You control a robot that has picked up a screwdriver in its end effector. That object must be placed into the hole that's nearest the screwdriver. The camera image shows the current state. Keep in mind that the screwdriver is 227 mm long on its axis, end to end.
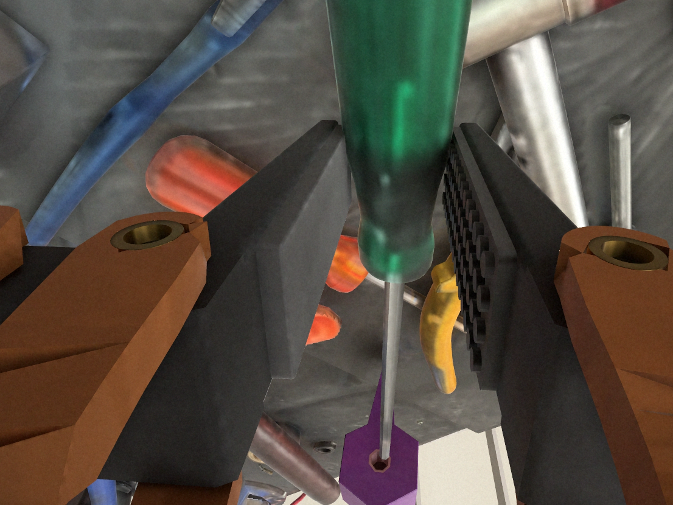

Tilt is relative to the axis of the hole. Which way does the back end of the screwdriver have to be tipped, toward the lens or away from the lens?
Toward the lens
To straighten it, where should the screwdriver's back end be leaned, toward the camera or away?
It should be leaned toward the camera.
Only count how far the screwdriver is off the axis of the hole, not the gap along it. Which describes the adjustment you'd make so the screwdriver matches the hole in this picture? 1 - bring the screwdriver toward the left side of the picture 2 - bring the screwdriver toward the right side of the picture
1
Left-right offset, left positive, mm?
-2.5 mm
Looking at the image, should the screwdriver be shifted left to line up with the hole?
Yes
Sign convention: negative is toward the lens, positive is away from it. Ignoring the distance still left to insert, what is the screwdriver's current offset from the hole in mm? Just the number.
-4.8
